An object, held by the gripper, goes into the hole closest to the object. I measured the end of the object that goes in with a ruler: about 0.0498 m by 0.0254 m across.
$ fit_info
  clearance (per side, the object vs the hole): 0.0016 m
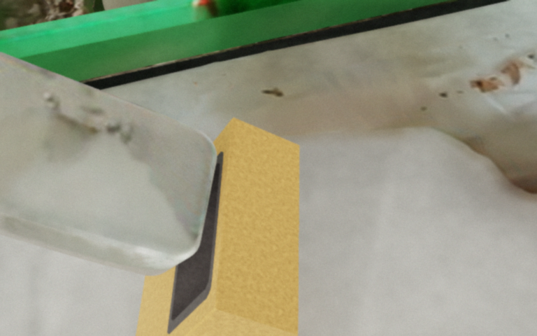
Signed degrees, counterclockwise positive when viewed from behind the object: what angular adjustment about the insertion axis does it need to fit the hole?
+14

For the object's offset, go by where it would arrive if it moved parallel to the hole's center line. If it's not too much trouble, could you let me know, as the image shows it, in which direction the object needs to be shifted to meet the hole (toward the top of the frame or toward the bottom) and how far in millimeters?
Toward the bottom of the frame, 10 mm
